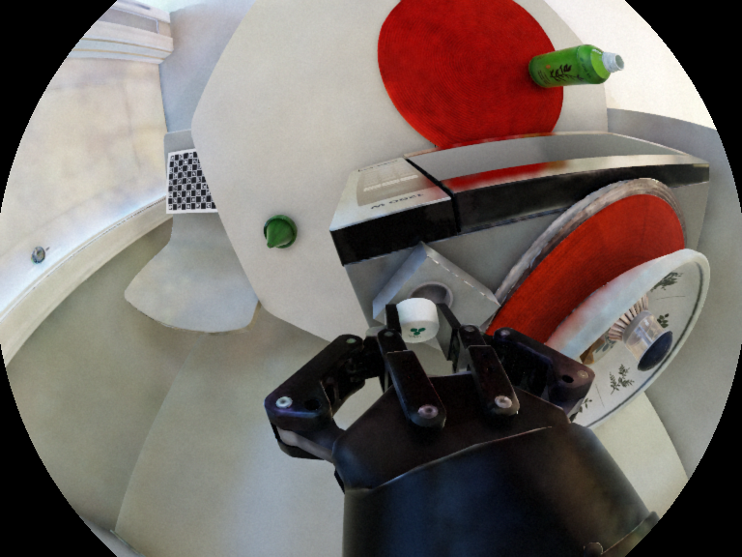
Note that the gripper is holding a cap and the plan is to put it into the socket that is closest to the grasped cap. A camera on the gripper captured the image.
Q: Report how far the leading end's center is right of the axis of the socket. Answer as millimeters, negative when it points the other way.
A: -11.7

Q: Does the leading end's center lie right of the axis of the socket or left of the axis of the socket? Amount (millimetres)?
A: 11.7 mm left

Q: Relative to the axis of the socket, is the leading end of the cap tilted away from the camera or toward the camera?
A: Toward

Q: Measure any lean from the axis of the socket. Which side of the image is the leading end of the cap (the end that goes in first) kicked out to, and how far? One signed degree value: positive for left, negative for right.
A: -4.9°

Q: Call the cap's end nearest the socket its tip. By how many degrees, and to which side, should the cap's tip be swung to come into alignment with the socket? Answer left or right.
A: 4.9 degrees, left
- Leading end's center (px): [414, 310]
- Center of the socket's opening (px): [429, 302]
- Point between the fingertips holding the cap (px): [414, 317]
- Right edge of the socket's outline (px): [450, 296]
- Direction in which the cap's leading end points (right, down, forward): [-0.01, -0.74, 0.67]
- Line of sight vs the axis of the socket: 39.6°
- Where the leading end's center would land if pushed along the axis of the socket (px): [412, 302]
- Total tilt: 15.6°
